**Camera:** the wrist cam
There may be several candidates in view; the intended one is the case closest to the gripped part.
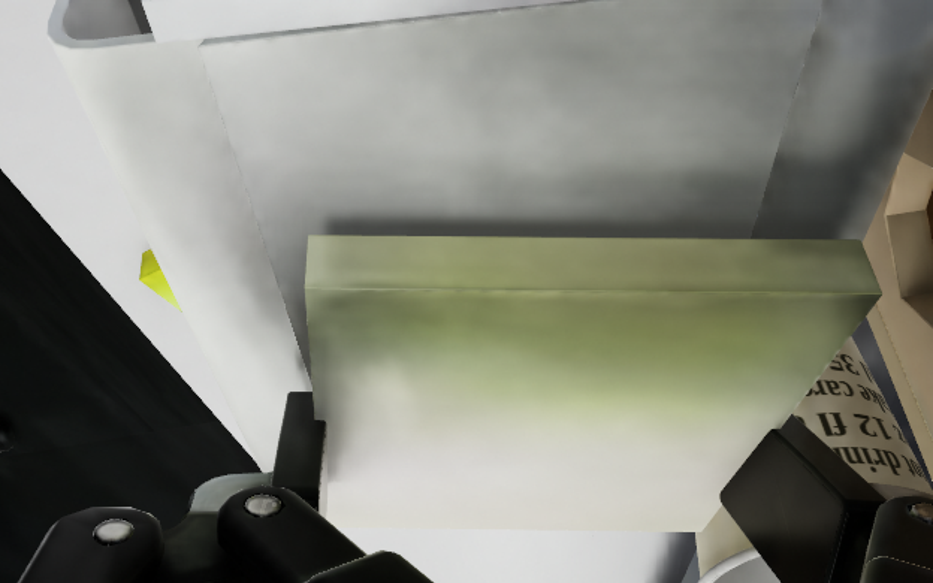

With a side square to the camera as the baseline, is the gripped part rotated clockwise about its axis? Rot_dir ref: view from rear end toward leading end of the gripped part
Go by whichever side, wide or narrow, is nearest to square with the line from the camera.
Yes
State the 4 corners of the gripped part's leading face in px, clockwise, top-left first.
[305, 234], [861, 239], [693, 488], [325, 484]
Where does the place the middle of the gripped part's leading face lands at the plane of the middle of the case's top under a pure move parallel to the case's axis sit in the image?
[535, 364]
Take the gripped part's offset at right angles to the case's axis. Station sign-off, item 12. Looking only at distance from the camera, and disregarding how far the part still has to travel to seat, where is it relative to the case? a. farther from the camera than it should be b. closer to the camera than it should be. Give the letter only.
a
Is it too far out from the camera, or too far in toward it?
Too far out from the camera, 17.1 mm.
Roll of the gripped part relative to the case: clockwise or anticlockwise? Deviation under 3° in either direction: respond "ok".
Clockwise
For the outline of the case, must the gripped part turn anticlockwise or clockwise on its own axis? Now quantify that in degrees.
Anticlockwise, 8°
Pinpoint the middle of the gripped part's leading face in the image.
[538, 387]
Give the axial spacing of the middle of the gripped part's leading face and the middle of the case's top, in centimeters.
0.48 cm
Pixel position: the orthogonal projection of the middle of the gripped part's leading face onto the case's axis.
[526, 329]
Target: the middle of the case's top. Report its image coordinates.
[523, 306]
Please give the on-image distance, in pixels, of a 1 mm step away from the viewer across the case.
3.8
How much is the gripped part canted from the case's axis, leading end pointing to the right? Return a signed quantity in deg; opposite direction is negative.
0
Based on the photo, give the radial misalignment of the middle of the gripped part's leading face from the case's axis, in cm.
1.71 cm
